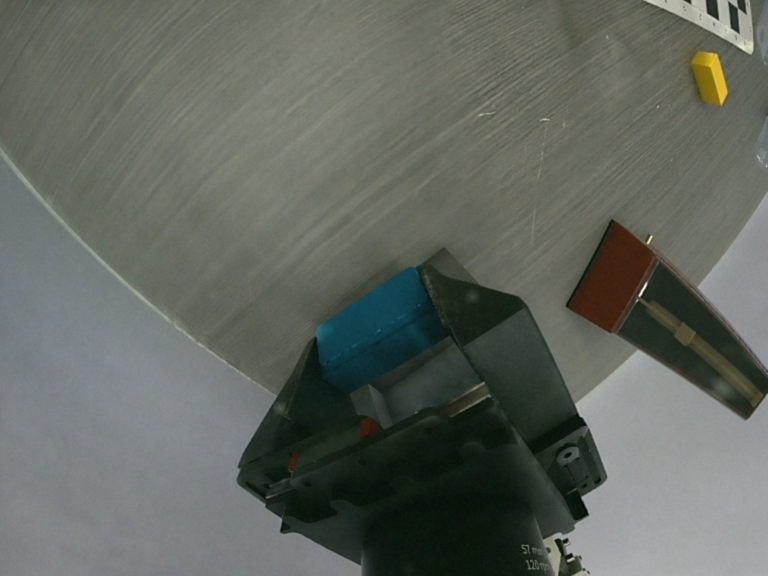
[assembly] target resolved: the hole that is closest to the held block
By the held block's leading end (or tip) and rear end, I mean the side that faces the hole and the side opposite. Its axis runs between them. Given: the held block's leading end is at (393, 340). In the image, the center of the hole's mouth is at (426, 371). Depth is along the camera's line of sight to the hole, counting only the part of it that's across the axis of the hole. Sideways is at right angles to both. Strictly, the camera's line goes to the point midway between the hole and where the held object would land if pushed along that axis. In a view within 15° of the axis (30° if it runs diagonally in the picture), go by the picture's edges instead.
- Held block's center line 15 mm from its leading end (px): (377, 325)
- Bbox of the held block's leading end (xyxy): [340, 287, 459, 395]
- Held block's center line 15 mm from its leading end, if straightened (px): (376, 324)

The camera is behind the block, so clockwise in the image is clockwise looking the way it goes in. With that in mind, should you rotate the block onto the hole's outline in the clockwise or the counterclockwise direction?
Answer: Rotate it in the counterclockwise direction.

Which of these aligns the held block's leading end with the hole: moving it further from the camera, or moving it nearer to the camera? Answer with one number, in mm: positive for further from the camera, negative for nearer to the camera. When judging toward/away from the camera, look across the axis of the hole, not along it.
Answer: -13.2

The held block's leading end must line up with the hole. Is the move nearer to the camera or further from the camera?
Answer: Nearer

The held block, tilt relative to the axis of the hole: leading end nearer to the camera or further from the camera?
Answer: Further

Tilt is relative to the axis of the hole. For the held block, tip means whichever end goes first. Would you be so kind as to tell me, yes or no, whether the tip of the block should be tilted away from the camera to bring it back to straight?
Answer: No
